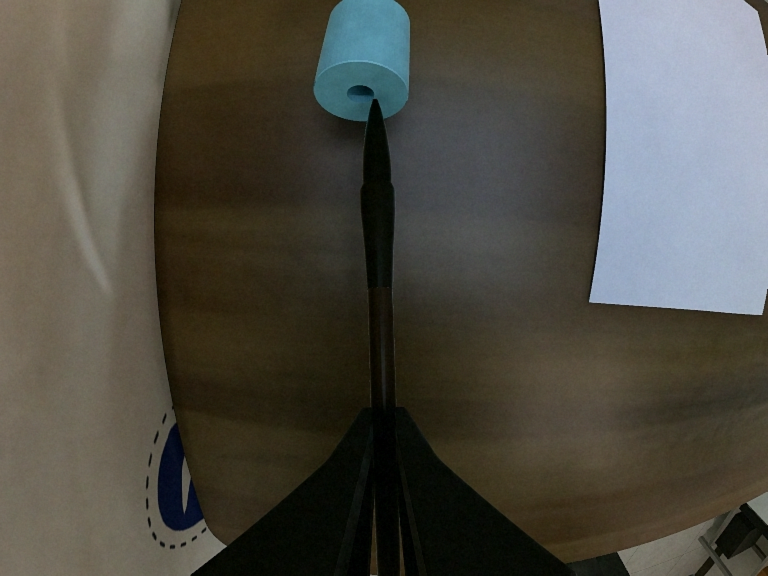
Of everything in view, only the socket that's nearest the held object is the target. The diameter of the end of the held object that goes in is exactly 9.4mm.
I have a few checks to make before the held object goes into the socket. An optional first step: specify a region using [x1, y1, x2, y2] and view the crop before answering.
[340, 80, 440, 180]
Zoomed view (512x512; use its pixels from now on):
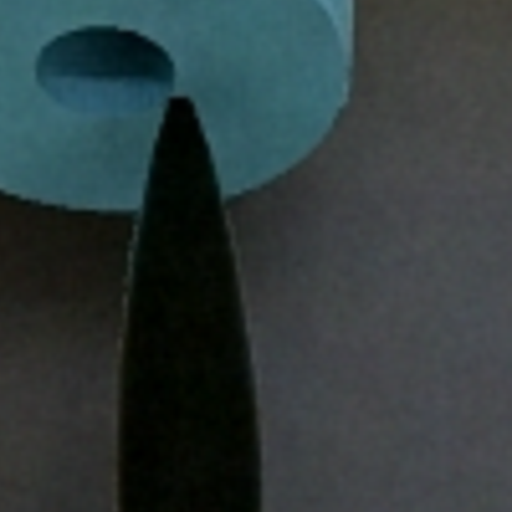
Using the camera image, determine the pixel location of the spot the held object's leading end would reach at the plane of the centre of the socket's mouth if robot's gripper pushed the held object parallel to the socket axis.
(180, 93)
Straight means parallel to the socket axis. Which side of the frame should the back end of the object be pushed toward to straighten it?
Left
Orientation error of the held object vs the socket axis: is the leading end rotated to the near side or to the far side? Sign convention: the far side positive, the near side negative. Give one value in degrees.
-1
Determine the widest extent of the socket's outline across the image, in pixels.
141 px
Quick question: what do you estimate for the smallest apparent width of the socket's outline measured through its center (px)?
89 px
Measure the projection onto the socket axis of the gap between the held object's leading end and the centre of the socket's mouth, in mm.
0 mm
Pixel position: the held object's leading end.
(180, 98)
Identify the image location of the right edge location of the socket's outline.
(176, 78)
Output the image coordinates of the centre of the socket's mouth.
(105, 72)
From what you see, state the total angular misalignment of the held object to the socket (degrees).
5°
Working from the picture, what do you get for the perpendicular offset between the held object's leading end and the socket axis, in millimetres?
6 mm
